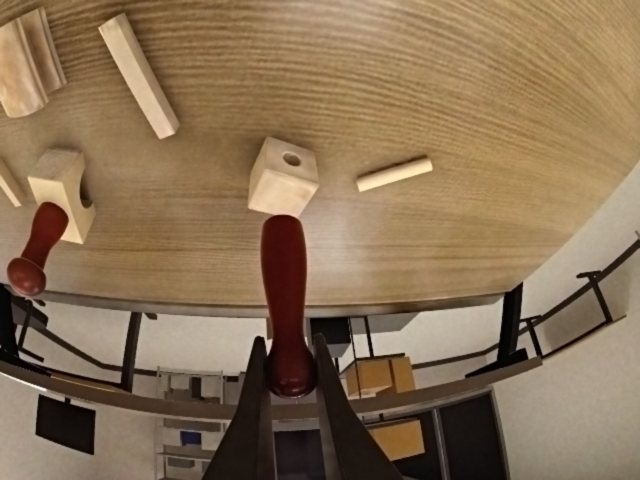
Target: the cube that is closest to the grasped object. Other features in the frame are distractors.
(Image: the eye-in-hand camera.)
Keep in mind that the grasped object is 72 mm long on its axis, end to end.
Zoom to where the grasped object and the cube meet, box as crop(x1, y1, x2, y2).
crop(120, 50, 470, 400)
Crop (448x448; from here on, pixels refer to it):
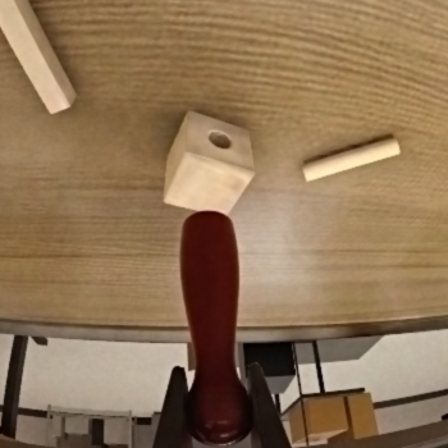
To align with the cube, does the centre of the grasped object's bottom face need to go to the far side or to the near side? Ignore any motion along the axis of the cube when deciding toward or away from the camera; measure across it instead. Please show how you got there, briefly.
Leading end at (207, 226), cube at (207, 189)
Gap along the axis ≈ 25.7 mm
Pushed straight on, it lands at (207, 175)
Its miss has a component of 13.8 px to the near side
Scale that way ≈ 1.82 px/mm
Offset = 13.8 / 1.82 = 7.6 mm
Answer: far side
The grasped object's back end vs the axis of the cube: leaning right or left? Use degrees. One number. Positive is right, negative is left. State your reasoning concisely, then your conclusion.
Leading end at (207, 226)
50 mm back along its center line: (214, 368)
If it were straight, that would be at (212, 369)
The difference has a component of 2.2 px right
At about 3.67 px/mm, that's 2.2 / 3.67 = 0.6 mm
Its back end leans asin(0.6 / 50) = 1° that way, so its leading end points left
Answer: +1
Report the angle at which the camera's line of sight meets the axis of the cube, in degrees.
45
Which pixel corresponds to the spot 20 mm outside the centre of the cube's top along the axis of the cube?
(207, 227)
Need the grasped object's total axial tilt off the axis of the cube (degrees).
1
